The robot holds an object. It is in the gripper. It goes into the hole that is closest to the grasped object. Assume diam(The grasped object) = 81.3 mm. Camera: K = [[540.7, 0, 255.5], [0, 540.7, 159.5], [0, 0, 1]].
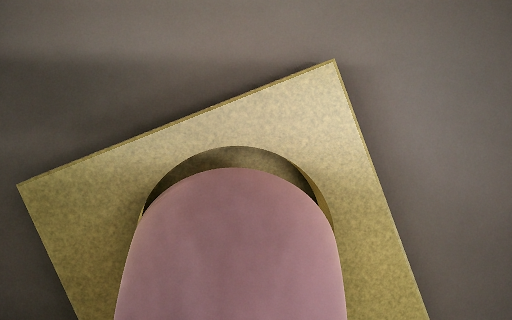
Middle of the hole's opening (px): (236, 246)
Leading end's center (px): (234, 263)
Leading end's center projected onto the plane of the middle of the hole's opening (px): (232, 255)
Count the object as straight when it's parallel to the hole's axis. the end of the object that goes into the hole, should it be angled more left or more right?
left
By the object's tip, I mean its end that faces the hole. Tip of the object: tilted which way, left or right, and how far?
9° to the right
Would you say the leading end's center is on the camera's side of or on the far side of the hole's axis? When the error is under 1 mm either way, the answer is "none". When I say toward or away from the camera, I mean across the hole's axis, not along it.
Far side
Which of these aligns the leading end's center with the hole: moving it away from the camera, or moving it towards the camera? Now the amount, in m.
Towards, 0.0035 m
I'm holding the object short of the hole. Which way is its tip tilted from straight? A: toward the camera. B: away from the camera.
A
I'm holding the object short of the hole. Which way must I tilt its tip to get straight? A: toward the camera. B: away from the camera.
B
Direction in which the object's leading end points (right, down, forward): [-0.01, -0.32, 0.95]
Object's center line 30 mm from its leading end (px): (232, 307)
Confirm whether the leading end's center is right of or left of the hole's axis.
Left
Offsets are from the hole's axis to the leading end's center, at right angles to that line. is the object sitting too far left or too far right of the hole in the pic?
too far left
